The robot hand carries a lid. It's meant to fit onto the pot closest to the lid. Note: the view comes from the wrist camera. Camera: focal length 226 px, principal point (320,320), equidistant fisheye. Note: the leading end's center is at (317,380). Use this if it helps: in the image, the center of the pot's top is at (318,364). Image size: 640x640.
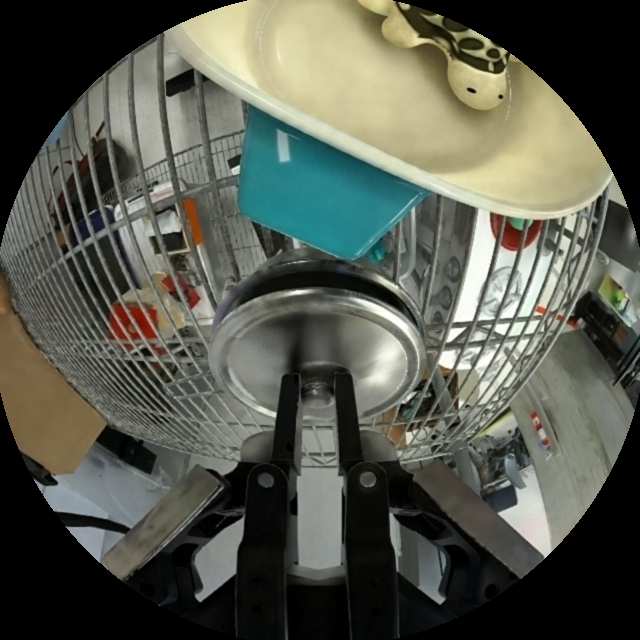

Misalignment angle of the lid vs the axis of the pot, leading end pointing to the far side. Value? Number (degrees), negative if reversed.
-2

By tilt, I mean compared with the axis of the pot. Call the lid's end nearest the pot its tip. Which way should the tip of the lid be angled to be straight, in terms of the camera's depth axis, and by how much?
Away from the camera, 2°

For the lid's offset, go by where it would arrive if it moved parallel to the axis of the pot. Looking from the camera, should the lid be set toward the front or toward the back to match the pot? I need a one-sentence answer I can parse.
It should be set toward the front.

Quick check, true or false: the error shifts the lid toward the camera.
False

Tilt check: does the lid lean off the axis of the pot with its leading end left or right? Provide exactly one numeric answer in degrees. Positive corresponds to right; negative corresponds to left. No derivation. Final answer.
-1
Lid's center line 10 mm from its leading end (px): (317,399)
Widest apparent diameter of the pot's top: 216 px
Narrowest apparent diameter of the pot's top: 153 px
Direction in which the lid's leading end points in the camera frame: [0.00, -0.65, 0.76]
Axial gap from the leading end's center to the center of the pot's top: 5 mm
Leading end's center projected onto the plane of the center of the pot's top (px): (317,371)
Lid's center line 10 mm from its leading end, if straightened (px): (316,399)
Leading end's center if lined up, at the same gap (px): (318,373)
